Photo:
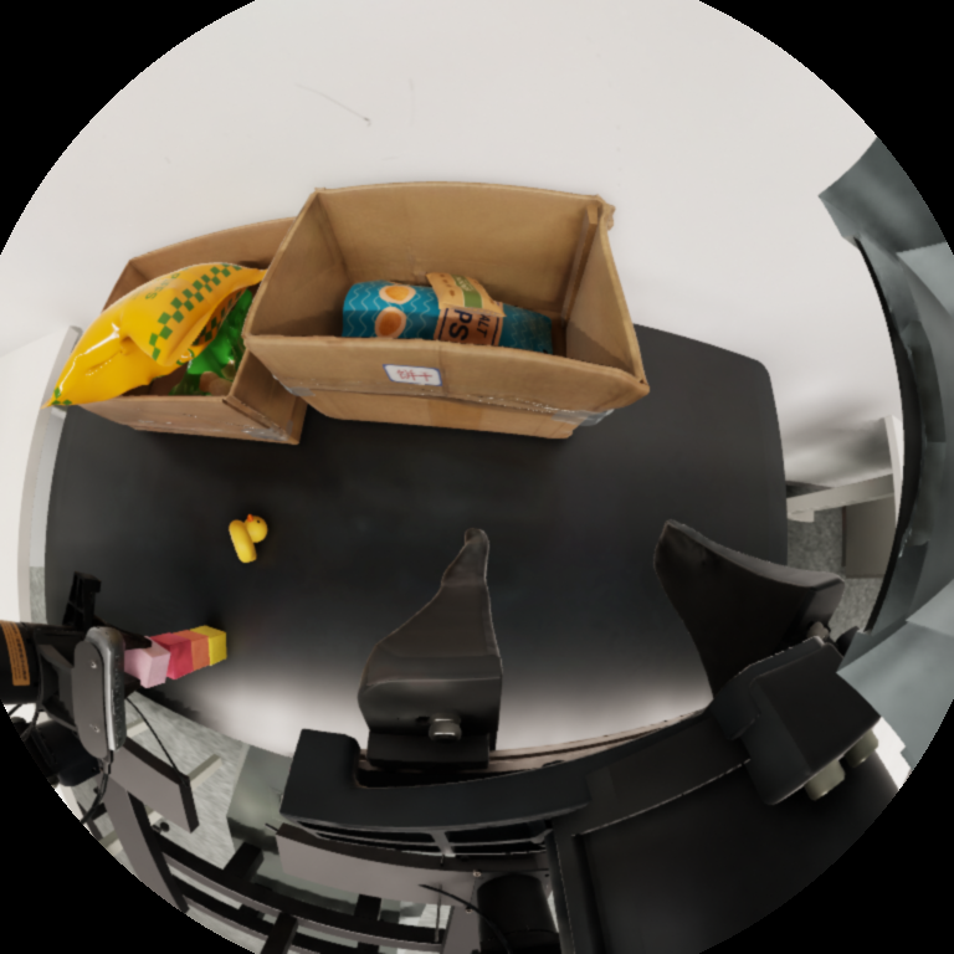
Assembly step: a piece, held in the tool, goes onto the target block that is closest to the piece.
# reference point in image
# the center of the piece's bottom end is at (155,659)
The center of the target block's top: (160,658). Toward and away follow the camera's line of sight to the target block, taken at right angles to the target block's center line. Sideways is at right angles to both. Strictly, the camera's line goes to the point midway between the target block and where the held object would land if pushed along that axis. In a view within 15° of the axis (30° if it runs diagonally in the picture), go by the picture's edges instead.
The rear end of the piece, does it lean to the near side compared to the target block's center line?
yes
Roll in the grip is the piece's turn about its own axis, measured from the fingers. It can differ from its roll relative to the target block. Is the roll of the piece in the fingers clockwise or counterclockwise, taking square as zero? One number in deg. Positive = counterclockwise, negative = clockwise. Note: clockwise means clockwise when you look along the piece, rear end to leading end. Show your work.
Across its leading end, its midline runs from (152,673) to (158,644)
Square in the fingers, that would run from (154,675) to (156,642)
So it's rolled about 10° clockwise
Answer: -10
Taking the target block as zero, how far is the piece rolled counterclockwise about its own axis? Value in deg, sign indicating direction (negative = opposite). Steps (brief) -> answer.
Across its leading end, its midline runs from (152,673) to (158,644)
Matched to the target block, that would run from (156,675) to (155,642)
So it's rolled about 16° clockwise
Answer: -16
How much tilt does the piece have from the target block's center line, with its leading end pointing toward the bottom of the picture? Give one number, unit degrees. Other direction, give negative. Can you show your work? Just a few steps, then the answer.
Leading end at (155,659)
30 mm back along its center line: (138,663)
If it were straight, that would be at (135,665)
The difference has a component of 1.3 px toward the top of the picture
At about 1.1 px/mm, that's 1.3 / 1.1 = 1.2 mm
Its rear end leans asin(1.2 / 30) = 2° that way, so its leading end points toward the bottom of the picture
Answer: 2
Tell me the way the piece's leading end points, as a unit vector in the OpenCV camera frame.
[-0.21, 0.29, 0.93]
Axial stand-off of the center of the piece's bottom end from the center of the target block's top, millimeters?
7.9 mm
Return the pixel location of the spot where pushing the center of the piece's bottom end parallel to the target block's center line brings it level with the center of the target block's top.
(160,657)
